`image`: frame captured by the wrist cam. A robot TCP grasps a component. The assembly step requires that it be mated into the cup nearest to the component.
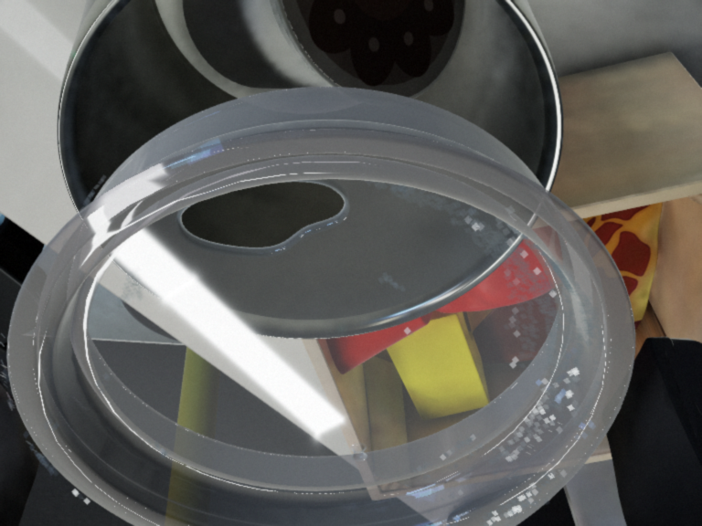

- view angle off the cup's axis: 36°
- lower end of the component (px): x=322, y=309
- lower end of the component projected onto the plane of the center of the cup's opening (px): x=317, y=220
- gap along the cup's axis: 21 mm
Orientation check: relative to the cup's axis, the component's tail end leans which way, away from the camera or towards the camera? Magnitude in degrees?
4° towards
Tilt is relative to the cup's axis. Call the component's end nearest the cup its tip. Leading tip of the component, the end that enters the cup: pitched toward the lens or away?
Away
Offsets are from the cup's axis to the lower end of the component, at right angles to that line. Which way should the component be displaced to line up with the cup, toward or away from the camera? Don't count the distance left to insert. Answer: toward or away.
toward
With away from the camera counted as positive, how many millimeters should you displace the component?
-9 mm
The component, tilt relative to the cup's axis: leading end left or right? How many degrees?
1° right
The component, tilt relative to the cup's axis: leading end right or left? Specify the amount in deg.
1° right
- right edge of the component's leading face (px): x=566, y=297
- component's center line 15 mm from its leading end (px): x=324, y=388
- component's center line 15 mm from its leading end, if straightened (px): x=326, y=392
